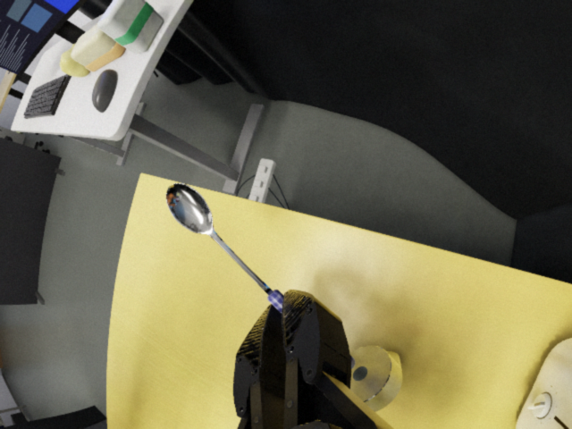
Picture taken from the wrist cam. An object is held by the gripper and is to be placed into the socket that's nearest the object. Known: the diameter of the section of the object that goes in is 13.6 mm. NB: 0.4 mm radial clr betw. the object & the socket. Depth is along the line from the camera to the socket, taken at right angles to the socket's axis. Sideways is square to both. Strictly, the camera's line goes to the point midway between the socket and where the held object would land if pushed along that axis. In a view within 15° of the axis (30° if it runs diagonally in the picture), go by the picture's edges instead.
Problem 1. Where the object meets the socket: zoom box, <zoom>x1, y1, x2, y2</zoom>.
<zoom>310, 320, 410, 420</zoom>
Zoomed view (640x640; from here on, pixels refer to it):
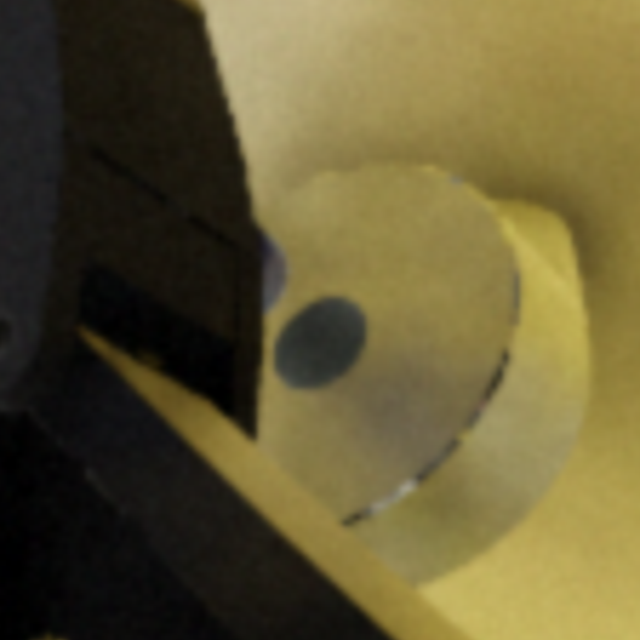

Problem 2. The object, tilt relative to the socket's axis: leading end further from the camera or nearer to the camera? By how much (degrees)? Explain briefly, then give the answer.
Leading end at [265, 299]
10 mm back along its center line: [221, 261]
If it were straight, that would be at [227, 266]
The difference has a component of 8.3 px further from the camera
At about 5.18 px/mm, that's 8.3 / 5.18 = 1.6 mm
Its rear end leans asin(1.6 / 10) = 9° that way, so its leading end points nearer to the camera
Answer: nearer, 9 degrees

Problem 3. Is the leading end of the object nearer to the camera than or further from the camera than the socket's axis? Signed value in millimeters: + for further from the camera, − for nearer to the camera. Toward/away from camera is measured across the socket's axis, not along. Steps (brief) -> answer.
Leading end at [265, 299], socket at [319, 343]
Gap along the axis ≈ 7.9 mm
Pushed straight in, it lands at [294, 323]
Its miss has a component of 31.6 px further from the camera
Scale that way ≈ 5.26 px/mm
Offset = 31.6 / 5.26 = 6.0 mm
Answer: +6.0

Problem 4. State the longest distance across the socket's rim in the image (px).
109 px

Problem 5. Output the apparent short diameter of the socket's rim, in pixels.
78 px

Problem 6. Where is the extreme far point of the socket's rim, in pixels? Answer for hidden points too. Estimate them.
[290, 318]

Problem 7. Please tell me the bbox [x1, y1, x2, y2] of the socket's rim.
[272, 296, 367, 390]

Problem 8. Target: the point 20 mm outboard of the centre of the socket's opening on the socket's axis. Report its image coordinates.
[243, 278]

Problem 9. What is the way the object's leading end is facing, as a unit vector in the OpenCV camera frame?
[0.68, 0.73, 0.09]
